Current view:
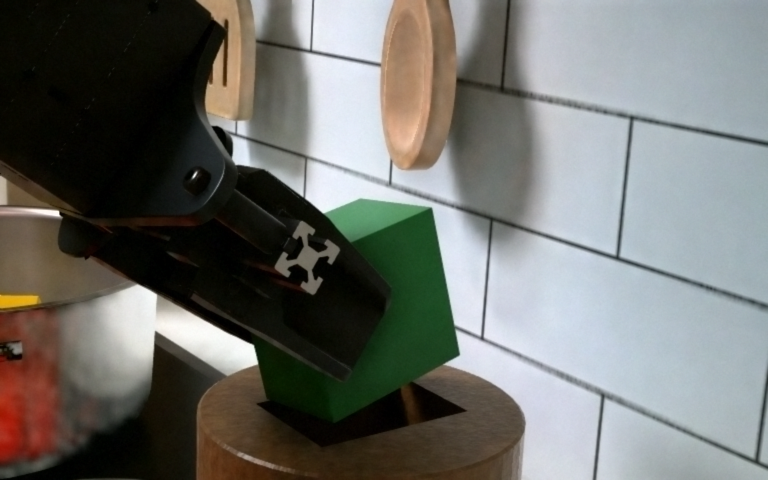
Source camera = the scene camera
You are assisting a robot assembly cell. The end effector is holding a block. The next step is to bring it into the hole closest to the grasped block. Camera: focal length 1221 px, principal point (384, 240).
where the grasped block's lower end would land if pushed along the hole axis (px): (362, 406)
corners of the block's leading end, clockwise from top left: (266, 399), (389, 337), (461, 355), (334, 423)
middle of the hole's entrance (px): (362, 407)
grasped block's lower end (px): (363, 377)
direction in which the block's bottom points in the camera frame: [0.19, 0.94, 0.29]
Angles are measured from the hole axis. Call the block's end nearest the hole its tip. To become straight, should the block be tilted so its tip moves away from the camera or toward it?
It should be tilted so its tip moves toward the camera.
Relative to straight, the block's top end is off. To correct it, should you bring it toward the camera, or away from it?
away
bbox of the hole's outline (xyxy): [255, 373, 468, 447]
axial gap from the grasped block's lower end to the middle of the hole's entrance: 7 mm
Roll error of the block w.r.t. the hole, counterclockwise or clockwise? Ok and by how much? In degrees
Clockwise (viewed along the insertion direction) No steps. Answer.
counterclockwise, 4.5°
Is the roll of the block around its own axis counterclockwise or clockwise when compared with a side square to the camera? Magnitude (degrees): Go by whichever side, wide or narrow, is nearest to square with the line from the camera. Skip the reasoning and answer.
counterclockwise, 34.7°
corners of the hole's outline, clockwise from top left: (255, 403), (396, 373), (468, 411), (321, 447)
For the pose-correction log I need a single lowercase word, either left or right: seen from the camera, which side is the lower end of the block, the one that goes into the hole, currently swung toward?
right
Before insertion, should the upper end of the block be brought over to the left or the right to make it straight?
right
